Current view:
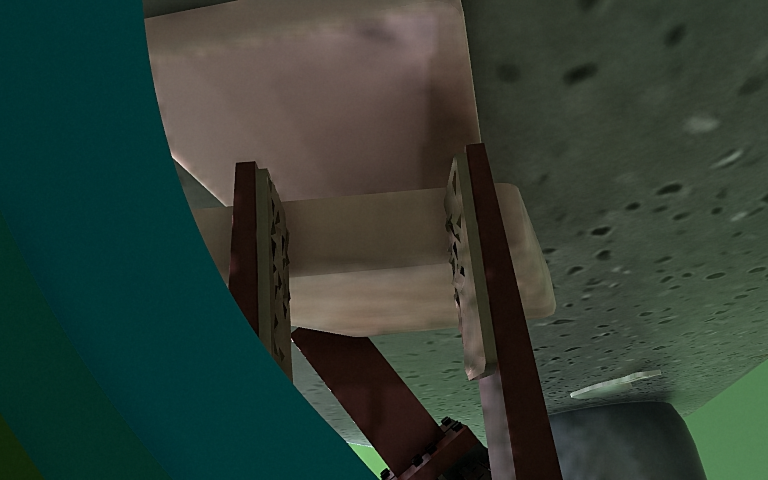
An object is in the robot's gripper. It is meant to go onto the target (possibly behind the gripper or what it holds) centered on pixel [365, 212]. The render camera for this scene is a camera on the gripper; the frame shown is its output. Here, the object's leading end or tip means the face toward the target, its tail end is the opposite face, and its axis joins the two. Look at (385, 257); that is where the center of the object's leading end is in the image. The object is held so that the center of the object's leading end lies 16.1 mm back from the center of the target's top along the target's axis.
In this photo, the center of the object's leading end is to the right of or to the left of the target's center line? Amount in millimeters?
4.3 mm right
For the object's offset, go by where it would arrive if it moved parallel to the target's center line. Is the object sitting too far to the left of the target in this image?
No
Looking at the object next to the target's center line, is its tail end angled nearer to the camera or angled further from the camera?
further
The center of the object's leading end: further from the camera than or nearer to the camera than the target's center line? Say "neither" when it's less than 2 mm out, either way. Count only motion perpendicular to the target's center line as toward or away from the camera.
neither
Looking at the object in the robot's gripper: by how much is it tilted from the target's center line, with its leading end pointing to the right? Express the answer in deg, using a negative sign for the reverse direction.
2
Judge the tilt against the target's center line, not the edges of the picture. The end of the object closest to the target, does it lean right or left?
It leans right.
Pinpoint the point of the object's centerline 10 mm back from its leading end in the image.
(388, 290)
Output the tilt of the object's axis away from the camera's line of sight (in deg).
75
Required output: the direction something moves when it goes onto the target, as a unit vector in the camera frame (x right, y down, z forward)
[-0.12, -0.90, 0.41]
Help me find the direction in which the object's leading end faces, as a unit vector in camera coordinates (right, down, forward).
[-0.09, -0.95, 0.28]
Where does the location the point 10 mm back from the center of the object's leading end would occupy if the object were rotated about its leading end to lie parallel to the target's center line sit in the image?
(389, 288)
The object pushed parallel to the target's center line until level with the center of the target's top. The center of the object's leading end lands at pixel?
(379, 210)
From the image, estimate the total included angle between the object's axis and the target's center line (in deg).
8
